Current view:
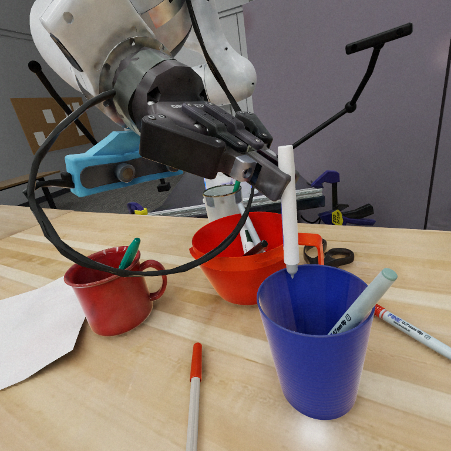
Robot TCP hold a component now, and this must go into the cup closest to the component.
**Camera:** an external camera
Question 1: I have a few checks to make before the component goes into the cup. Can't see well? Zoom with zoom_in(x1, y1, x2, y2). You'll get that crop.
zoom_in(140, 140, 400, 400)
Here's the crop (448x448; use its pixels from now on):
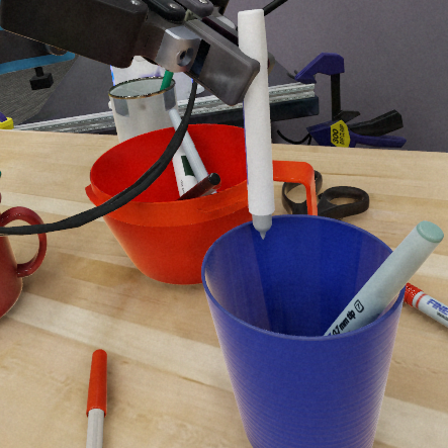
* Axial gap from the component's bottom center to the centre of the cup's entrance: 0.1 mm
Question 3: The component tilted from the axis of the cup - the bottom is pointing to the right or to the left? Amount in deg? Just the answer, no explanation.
Left, 1°
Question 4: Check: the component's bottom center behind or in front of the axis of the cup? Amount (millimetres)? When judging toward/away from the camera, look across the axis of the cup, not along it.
Behind, 19.8 mm
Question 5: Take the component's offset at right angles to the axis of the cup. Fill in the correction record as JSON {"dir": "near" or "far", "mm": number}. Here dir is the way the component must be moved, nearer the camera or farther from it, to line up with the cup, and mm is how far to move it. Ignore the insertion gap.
{"dir": "near", "mm": 19.8}
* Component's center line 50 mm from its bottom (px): (257, 137)
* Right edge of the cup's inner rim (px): (398, 265)
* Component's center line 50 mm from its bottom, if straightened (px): (255, 141)
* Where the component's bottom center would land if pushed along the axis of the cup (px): (263, 238)
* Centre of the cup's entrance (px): (296, 265)
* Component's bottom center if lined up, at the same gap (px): (296, 265)
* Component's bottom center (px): (263, 238)
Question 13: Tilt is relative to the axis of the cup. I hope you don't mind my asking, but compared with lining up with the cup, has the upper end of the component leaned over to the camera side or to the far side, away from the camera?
Far side
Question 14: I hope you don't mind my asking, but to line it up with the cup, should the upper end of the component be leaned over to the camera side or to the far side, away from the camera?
Camera side
